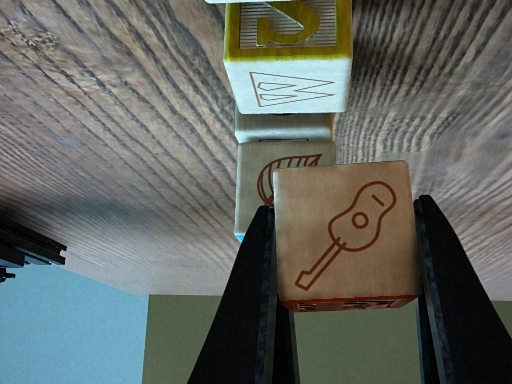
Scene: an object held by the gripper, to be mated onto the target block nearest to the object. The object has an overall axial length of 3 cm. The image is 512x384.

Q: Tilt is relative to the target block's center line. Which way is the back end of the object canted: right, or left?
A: It's canted right.
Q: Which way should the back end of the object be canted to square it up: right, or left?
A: It should be canted left.
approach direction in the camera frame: [0.03, -0.96, 0.28]
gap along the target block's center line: 23 mm
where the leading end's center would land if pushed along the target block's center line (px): (336, 95)
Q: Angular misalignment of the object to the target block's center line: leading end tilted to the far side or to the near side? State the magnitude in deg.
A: 0 deg
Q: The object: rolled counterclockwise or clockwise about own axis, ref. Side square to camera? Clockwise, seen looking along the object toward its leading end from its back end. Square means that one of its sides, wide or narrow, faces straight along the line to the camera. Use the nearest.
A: clockwise
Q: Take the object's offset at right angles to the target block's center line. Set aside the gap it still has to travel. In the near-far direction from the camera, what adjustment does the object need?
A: Move it nearer the camera.
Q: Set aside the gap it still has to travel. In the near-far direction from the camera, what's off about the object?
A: It's too far from the camera.
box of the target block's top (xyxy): [221, 59, 353, 115]
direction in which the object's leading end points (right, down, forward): [-0.03, -0.96, 0.28]
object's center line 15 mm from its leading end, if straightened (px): (338, 242)
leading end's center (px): (337, 181)
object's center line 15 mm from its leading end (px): (342, 242)
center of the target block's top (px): (290, 90)
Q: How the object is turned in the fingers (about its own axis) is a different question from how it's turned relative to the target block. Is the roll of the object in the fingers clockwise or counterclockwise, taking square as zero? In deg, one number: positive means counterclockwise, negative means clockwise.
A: -5
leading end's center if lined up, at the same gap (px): (288, 177)
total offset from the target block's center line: 12 mm
